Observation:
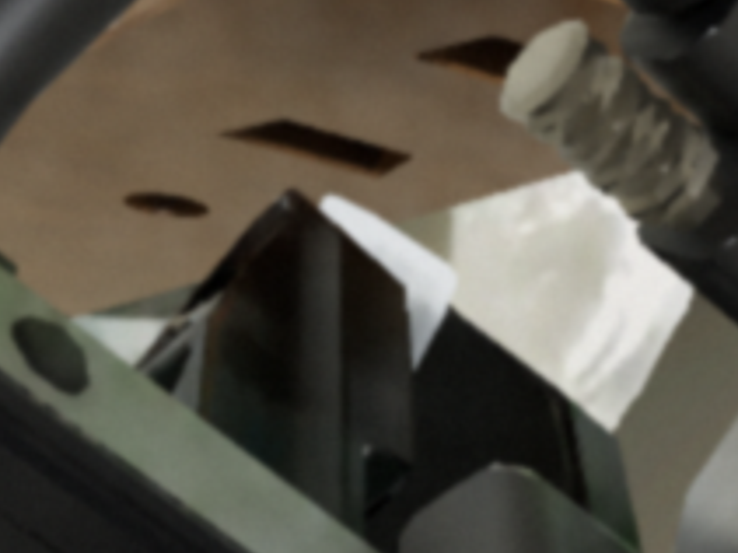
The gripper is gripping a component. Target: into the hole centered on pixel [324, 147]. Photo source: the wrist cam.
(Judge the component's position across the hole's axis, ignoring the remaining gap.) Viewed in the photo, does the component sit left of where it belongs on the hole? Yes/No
No

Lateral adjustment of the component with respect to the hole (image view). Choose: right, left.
Left

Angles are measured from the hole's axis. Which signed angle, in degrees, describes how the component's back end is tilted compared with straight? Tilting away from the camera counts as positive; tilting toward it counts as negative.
-2°

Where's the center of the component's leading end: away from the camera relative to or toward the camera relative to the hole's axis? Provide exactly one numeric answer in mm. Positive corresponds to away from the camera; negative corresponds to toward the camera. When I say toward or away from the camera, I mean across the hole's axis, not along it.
-11.3

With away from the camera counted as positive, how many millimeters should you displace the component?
11.3 mm

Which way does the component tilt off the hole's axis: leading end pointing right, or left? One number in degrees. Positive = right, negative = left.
+19

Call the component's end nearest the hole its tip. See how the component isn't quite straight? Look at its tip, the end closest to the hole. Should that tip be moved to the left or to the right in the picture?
Left

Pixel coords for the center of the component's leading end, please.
(403, 230)

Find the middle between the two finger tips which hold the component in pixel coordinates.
(372, 277)

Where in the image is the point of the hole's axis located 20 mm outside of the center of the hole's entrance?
(305, 331)

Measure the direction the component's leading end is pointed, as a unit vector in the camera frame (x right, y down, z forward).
[0.41, -0.87, 0.26]

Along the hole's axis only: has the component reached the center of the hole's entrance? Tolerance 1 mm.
No

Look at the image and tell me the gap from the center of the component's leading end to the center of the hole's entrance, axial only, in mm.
11.1 mm

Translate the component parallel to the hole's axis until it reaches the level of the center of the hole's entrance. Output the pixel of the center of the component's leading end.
(413, 124)
